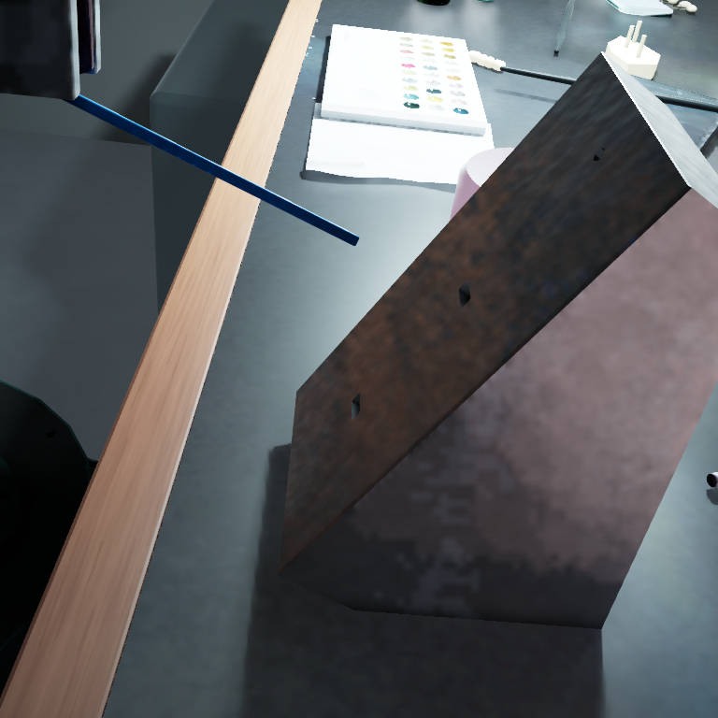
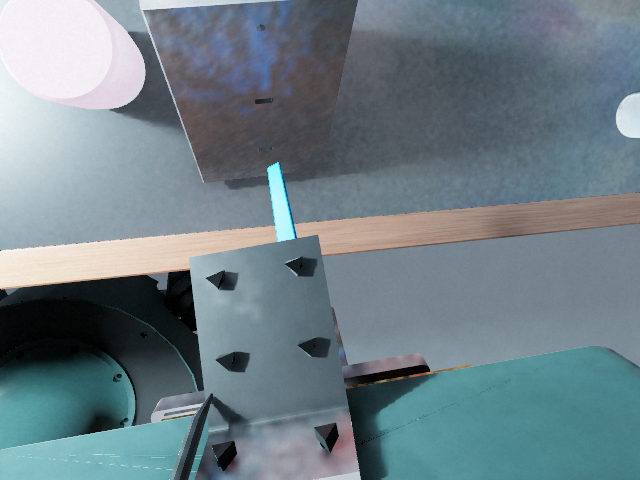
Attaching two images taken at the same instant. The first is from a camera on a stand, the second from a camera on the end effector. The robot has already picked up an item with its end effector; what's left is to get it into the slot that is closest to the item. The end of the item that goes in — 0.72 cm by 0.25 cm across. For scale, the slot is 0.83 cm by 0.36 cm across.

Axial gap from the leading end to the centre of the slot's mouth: 29.7 mm
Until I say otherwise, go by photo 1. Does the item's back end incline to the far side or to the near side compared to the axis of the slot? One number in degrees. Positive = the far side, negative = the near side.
1
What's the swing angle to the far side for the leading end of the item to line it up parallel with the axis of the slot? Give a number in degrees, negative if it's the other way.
1
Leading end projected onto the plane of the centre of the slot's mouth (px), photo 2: [264, 105]
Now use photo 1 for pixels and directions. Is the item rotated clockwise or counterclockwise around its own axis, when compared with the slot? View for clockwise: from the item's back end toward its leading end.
Counterclockwise
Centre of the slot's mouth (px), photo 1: [464, 293]
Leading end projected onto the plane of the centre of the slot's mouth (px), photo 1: [454, 304]
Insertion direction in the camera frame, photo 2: [-0.17, -0.94, 0.28]
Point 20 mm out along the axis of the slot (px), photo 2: [270, 140]
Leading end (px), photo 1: [355, 240]
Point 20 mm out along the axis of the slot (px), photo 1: [398, 250]
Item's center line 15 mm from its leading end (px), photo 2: [279, 196]
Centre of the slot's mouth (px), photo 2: [264, 101]
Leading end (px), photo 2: [273, 164]
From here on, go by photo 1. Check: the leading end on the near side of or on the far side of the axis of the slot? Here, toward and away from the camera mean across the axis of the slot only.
Far side
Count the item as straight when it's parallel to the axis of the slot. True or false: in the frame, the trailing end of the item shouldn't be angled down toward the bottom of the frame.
True
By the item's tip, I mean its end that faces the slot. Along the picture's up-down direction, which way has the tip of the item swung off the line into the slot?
Upward
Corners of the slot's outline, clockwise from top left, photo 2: [254, 99], [273, 97], [273, 102], [254, 104]
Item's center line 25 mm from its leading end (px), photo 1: [257, 191]
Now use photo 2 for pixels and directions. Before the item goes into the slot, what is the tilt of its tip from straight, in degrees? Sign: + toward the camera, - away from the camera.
+6°
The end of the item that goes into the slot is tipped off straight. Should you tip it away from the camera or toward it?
away
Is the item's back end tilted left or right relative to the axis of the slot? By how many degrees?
1 deg right
